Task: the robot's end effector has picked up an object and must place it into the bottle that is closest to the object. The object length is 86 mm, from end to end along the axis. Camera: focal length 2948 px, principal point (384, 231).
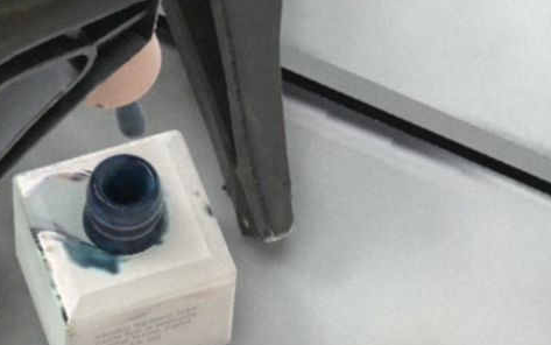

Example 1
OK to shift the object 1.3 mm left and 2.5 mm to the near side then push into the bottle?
No. Swing the object's top 9° right and 6° to the far side, pivoting on its leading end. Then make that move, and push it straight in.
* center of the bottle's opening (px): (124, 182)
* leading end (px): (134, 129)
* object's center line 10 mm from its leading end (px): (124, 103)
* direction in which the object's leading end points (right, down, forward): [0.07, 0.37, 0.93]
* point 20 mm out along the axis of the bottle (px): (126, 119)
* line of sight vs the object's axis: 25°
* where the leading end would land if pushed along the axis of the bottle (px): (132, 169)
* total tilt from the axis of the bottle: 11°
